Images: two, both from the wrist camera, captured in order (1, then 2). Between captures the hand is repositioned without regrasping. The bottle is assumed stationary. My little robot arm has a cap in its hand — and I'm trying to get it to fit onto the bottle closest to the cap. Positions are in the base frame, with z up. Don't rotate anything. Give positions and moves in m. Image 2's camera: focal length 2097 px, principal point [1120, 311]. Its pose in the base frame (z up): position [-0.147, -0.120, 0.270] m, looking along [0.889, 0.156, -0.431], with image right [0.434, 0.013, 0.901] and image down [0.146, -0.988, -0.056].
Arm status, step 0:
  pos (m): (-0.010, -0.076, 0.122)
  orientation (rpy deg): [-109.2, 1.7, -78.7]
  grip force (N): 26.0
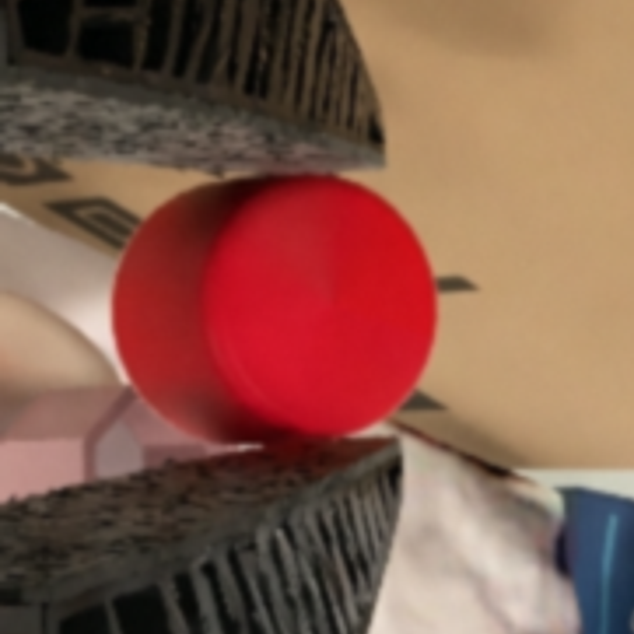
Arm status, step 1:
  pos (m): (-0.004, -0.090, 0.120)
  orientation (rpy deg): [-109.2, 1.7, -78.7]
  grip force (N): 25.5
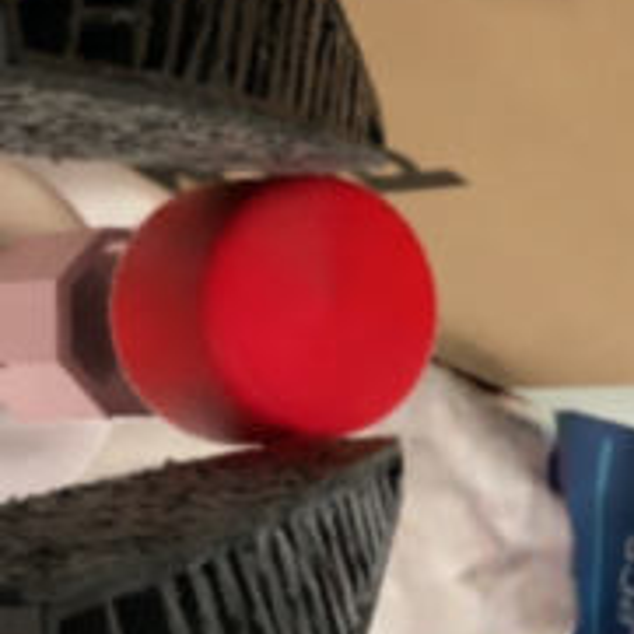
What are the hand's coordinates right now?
(-0.004, -0.090, 0.120)
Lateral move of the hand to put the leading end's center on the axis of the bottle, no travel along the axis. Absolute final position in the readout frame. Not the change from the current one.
(-0.004, -0.090, 0.120)
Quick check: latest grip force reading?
25.5 N
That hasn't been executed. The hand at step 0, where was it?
(-0.010, -0.076, 0.122)
